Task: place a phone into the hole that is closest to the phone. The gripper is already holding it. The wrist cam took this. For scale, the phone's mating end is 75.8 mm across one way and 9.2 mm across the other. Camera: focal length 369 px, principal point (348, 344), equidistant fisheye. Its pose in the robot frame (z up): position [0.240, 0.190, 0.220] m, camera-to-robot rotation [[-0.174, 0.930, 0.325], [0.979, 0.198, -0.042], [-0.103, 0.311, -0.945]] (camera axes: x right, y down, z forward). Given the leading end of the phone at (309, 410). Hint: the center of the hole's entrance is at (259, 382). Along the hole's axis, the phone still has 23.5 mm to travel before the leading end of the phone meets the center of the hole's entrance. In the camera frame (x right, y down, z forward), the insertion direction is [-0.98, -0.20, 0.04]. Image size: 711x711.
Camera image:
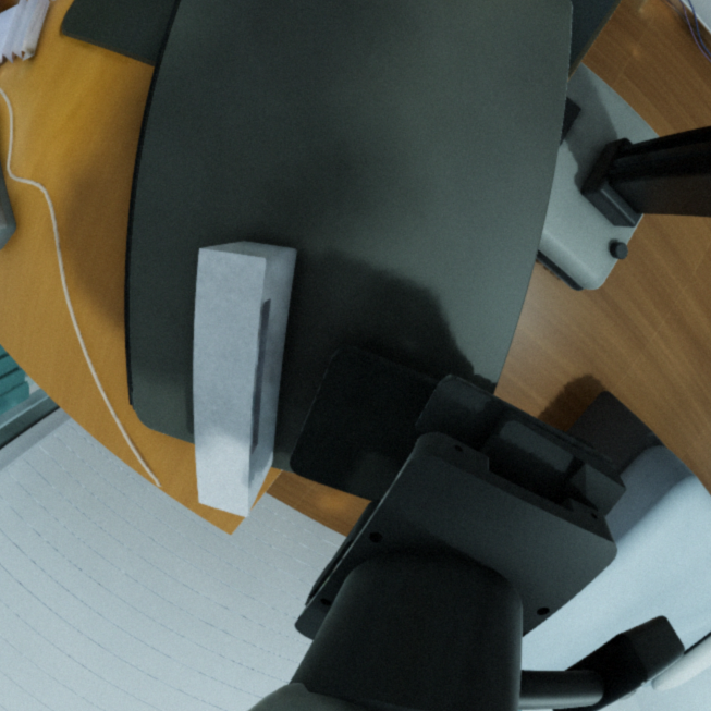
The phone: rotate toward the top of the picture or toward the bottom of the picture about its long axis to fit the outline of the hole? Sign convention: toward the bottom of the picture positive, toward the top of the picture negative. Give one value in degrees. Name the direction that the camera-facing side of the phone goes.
0

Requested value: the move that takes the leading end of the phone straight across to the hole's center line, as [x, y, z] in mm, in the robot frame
[-13.6, 0.0, 8.7]

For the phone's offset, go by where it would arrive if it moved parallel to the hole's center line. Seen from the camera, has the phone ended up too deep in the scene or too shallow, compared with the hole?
Too deep

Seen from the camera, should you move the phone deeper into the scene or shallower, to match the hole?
Shallower
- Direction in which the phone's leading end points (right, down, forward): [-0.92, -0.38, -0.07]

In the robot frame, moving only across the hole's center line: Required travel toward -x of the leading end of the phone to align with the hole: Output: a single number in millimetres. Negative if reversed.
14

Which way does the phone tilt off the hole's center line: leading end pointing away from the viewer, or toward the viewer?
Toward

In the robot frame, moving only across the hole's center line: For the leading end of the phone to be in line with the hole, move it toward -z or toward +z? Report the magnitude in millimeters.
+z, 9 mm
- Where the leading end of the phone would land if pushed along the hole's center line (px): (262, 399)

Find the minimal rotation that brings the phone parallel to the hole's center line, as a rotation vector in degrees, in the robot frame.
[2, 0, 12]
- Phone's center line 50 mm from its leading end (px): (403, 446)

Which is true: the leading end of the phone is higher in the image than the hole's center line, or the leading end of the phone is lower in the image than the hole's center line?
Lower

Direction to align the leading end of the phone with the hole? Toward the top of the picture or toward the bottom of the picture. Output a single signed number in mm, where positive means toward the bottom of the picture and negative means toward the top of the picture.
-8
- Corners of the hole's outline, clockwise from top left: (263, 302), (271, 297), (257, 444), (251, 455)

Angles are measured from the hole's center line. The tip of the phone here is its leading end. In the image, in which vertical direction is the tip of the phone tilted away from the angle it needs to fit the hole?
Up

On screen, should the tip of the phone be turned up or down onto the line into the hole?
down
